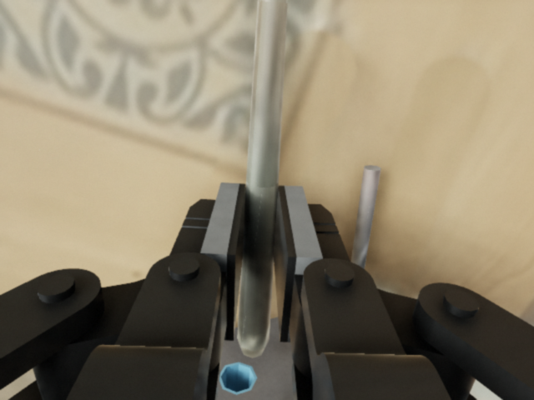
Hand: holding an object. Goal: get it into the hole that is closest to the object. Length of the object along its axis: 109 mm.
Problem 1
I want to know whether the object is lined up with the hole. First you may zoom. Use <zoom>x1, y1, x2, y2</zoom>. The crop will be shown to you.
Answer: <zoom>160, 240, 320, 400</zoom>
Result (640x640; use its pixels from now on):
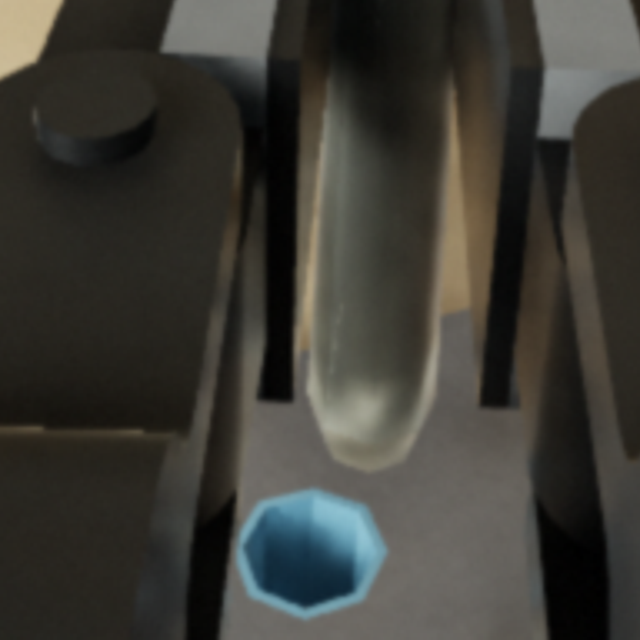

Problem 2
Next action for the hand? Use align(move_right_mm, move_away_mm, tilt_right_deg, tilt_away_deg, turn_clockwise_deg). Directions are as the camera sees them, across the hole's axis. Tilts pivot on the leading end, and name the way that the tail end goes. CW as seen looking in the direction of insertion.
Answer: align(-4.4, -4.4, 0, 0, 0)

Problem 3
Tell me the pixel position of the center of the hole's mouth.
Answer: (309, 549)

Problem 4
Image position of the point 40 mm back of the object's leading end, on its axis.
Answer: (393, 24)

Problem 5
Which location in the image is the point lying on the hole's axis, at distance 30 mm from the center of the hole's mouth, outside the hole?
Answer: (323, 265)

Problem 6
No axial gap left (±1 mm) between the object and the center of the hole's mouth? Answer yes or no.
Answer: No

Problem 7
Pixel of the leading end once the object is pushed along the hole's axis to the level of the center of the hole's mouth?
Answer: (364, 508)

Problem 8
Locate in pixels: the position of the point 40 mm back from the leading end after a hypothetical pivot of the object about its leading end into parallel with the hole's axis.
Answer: (397, 25)

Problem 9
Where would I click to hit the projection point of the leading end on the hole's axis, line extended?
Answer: (313, 473)
